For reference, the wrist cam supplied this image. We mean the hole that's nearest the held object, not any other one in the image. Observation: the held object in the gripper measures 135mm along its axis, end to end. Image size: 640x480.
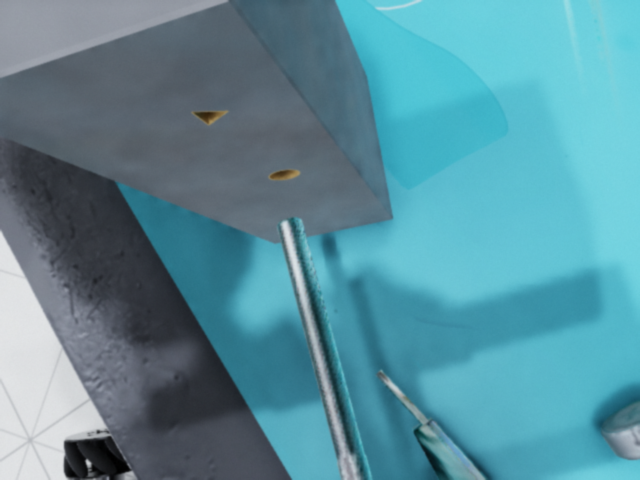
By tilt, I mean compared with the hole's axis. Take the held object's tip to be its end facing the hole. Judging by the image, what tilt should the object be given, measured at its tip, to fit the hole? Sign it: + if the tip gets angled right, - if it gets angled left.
6°
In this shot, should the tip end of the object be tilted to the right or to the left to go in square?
It should be tilted to the right.
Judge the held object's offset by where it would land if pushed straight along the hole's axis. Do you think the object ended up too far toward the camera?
Yes
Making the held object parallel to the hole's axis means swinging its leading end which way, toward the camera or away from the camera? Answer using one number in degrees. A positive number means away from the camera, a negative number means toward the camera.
-1
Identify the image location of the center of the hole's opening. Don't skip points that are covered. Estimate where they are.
(284, 175)
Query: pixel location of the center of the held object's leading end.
(288, 220)
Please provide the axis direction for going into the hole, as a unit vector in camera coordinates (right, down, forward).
[-0.15, -0.97, 0.19]
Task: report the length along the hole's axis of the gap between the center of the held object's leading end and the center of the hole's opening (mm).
10.9
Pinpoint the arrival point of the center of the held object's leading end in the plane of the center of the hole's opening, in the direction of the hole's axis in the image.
(281, 170)
